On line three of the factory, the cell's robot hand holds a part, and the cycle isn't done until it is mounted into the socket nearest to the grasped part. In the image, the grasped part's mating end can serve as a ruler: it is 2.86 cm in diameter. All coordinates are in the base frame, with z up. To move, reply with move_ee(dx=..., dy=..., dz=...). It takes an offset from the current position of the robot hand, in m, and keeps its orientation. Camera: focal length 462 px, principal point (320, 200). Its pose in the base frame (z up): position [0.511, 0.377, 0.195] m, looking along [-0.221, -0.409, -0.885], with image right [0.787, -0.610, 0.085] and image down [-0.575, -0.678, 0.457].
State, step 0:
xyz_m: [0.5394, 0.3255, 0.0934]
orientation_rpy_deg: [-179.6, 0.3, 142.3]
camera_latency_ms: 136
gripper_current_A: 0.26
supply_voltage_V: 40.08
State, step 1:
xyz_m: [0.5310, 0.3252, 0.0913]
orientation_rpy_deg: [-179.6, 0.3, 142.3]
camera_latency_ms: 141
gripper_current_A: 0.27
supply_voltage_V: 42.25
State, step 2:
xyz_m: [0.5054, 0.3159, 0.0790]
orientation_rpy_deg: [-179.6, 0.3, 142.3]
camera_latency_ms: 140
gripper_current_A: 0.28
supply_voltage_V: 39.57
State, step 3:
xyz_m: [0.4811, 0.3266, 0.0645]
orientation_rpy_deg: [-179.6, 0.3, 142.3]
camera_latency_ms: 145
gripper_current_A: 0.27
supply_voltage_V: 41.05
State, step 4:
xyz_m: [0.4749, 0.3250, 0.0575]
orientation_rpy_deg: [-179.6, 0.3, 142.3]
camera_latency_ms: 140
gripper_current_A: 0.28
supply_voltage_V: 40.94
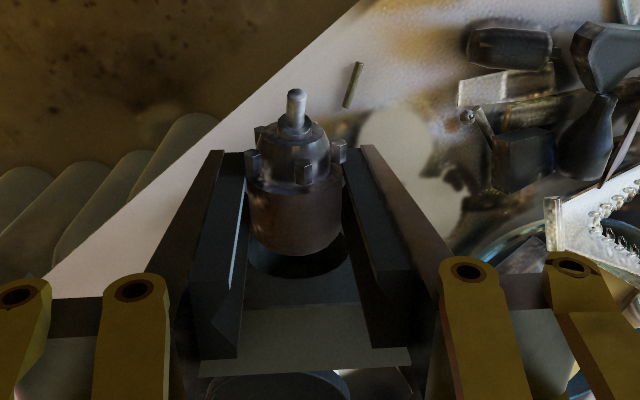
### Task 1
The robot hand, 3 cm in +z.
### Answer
move_ee(dx=0.0000, dy=0.0000, dz=0.0300)

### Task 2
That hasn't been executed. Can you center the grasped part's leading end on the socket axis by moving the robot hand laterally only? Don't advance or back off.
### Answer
move_ee(dx=0.0002, dy=-0.0002, dz=0.0001)

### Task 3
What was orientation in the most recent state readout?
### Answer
[-179.6, 0.3, 142.3]
